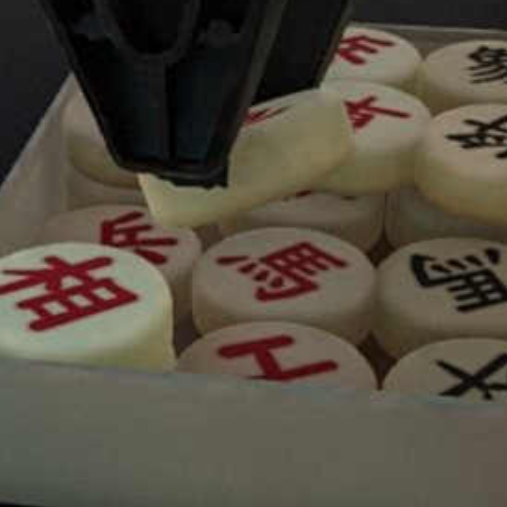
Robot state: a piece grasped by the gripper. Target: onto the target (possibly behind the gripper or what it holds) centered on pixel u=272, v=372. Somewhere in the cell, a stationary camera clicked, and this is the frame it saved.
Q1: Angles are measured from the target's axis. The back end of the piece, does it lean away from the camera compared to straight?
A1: Yes

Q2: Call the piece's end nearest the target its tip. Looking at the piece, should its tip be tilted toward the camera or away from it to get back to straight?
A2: away

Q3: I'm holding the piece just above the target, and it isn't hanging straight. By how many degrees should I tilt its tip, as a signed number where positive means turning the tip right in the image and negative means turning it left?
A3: -21°

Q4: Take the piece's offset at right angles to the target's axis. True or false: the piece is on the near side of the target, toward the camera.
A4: False

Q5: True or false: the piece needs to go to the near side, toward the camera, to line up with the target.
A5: True

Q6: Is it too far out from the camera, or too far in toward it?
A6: Too far out from the camera, 11 mm.

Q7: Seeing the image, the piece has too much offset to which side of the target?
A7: The left
